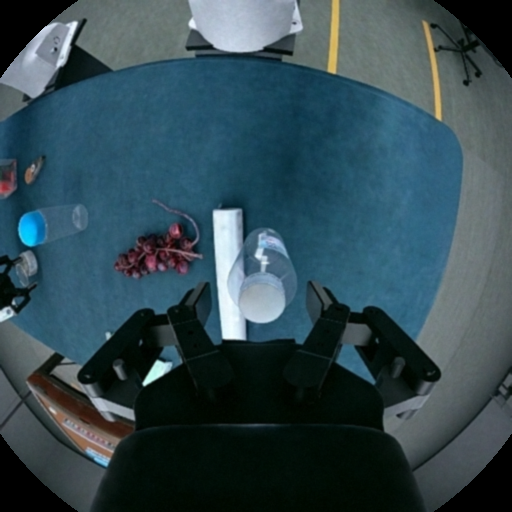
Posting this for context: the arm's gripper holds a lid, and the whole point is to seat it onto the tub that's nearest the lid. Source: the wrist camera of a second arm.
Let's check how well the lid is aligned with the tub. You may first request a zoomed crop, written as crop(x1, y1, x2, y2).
crop(0, 220, 100, 320)
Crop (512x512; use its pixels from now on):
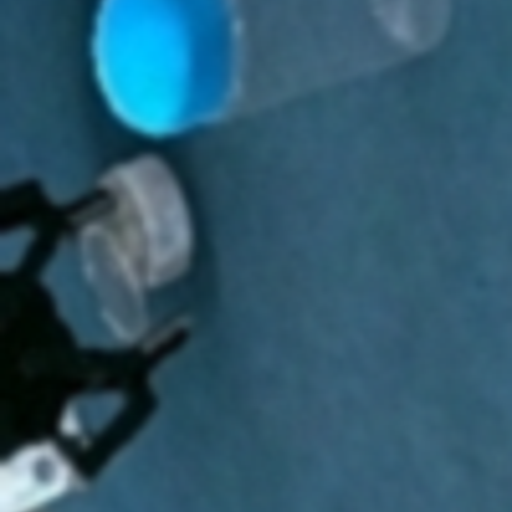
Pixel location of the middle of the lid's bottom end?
(129, 274)
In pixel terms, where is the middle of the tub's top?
(118, 234)
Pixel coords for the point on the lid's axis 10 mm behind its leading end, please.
(115, 283)
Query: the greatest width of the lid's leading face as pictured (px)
128 px
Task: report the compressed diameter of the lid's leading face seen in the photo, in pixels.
42 px
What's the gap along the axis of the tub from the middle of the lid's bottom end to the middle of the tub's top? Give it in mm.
Can't tell exactly at this size: about 0 to 55 mm. A closer look would settle it.
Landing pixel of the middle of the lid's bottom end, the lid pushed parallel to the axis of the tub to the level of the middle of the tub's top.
(138, 270)
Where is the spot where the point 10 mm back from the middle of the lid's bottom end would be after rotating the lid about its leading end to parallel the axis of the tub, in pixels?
(114, 281)
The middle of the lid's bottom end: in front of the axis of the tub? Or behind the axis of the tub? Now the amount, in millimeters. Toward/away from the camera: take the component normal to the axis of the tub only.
Can't tell exactly from this view: probably between 17 mm in front and 11 mm behind. A closer look or another angle would help.
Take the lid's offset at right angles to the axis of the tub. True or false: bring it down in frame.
False
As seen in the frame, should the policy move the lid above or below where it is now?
Above
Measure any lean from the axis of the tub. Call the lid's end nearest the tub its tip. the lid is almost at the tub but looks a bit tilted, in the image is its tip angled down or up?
its tip is angled up.
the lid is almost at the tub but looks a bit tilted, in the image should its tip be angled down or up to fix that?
its tip should be angled down.
